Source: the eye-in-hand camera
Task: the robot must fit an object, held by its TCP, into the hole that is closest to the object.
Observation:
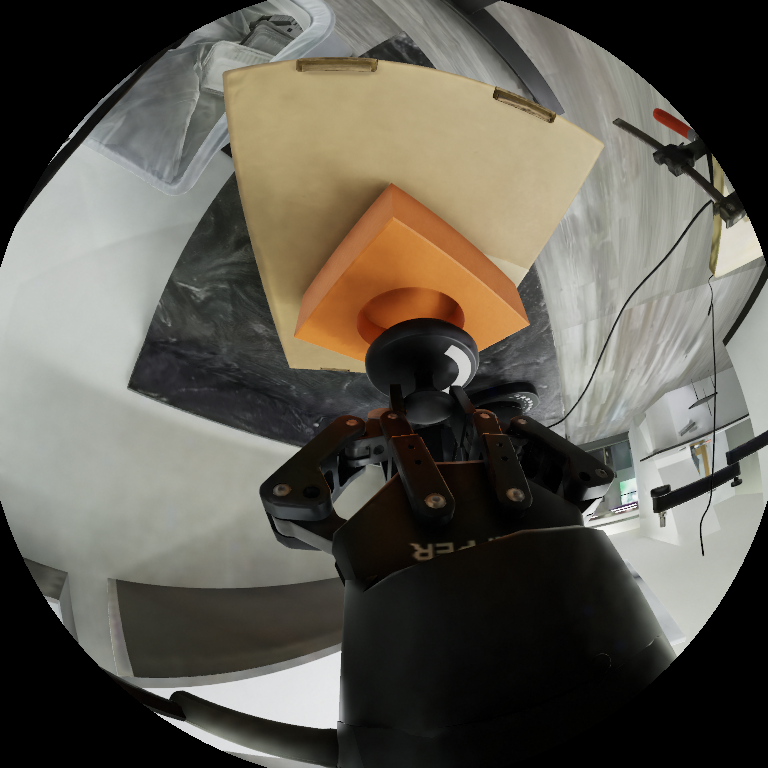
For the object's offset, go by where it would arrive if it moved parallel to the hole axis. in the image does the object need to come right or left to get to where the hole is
left
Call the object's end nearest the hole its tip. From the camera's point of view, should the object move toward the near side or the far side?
Toward the near side.
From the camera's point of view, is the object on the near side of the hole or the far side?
The far side.
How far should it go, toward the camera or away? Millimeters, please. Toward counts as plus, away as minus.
+5.3 mm
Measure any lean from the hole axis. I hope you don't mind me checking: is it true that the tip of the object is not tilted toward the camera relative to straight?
Yes
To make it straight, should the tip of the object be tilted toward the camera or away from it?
The tip should be tilted 10° toward the camera.
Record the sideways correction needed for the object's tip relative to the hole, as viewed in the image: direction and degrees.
Right, 2°
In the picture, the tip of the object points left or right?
left
